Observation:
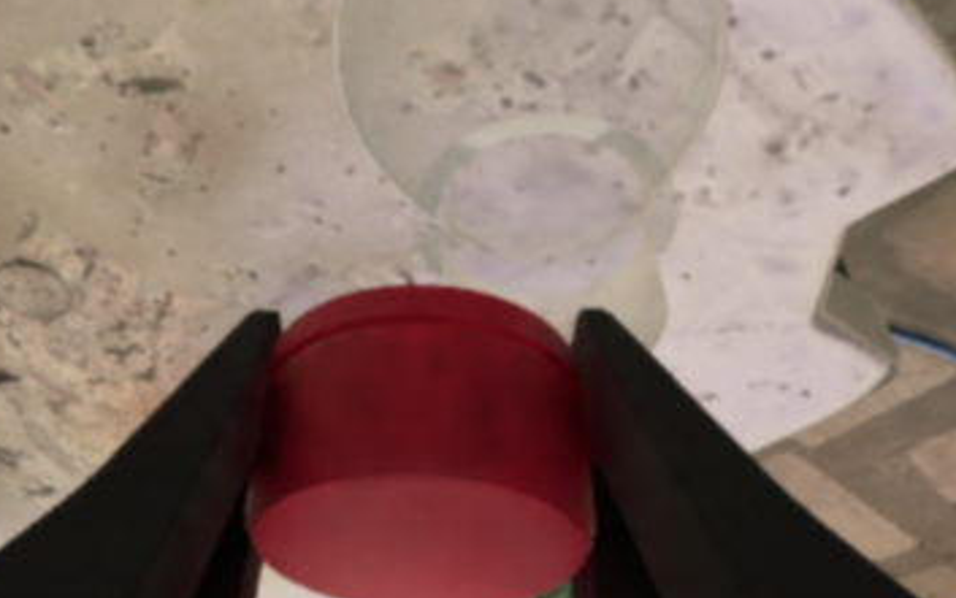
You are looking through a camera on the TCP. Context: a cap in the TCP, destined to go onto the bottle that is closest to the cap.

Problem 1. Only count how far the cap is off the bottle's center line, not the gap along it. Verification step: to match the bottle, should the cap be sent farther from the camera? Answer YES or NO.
YES
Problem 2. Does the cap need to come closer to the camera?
No.
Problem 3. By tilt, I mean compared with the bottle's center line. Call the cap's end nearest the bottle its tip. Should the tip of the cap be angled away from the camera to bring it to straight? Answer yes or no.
yes
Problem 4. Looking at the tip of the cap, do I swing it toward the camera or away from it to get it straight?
Away
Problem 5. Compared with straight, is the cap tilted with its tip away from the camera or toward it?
It's tilted with its tip toward the camera.
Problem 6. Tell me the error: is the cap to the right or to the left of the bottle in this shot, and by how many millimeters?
To the left, 14.1 millimeters
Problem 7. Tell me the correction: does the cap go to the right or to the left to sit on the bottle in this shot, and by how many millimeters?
To the right, 14.1 millimeters
